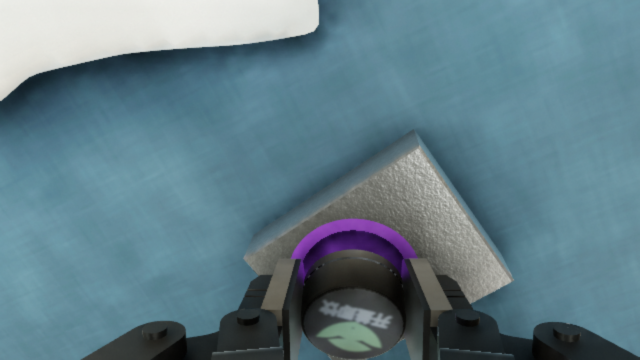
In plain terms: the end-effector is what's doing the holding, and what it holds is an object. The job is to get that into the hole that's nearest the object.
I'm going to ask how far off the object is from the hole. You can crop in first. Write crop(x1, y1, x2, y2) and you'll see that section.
crop(270, 150, 460, 340)
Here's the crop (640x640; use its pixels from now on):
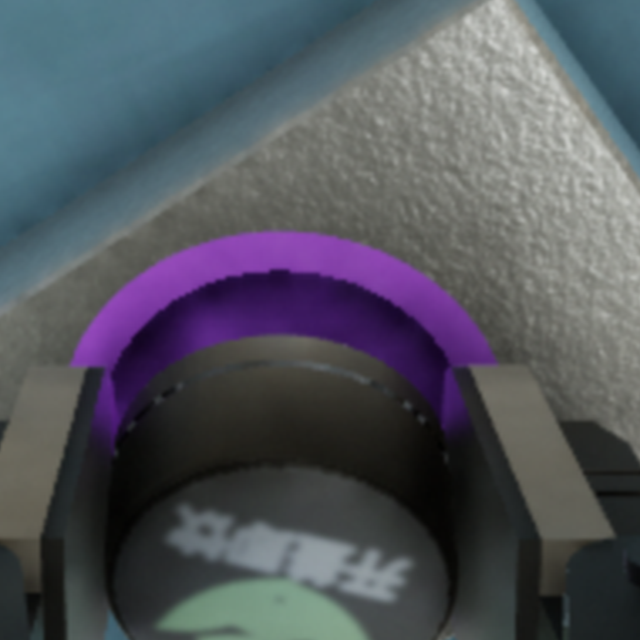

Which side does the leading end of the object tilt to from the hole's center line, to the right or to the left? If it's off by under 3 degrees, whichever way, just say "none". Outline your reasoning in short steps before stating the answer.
Leading end at (280, 465)
10 mm back along its center line: (280, 546)
If it were straight, that would be at (278, 531)
The difference has a component of 2.3 px to the right
At about 11.85 px/mm, that's 2.3 / 11.85 = 0.2 mm
Its tail end leans asin(0.2 / 10) = 1° that way, so its leading end points to the left
So: none

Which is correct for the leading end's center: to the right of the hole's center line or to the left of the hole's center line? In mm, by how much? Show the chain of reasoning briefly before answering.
Leading end at (280, 465), hole at (283, 434)
Gap along the axis ≈ 5.1 mm
Pushed straight in, it lands at (281, 434)
Its miss has a component of 2.4 px to the left
Scale that way ≈ 10.84 px/mm
Offset = 2.4 / 10.84 = 0.2 mm
So: 0.2 mm left

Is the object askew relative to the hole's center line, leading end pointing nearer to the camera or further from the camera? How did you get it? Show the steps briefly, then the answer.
If it were straight, the object would be seen about 33° from end-on
It's seen about 43° from end-on
Its tail end leans 43 - 33 = 10° further from the camera, so its leading end points nearer to the camera
So: nearer
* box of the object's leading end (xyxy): [114, 334, 448, 584]
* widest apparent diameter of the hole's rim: 366 px
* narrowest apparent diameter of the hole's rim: 313 px
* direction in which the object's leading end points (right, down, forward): [0.06, -0.52, 0.86]
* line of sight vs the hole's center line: 32 degrees
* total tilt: 10 degrees
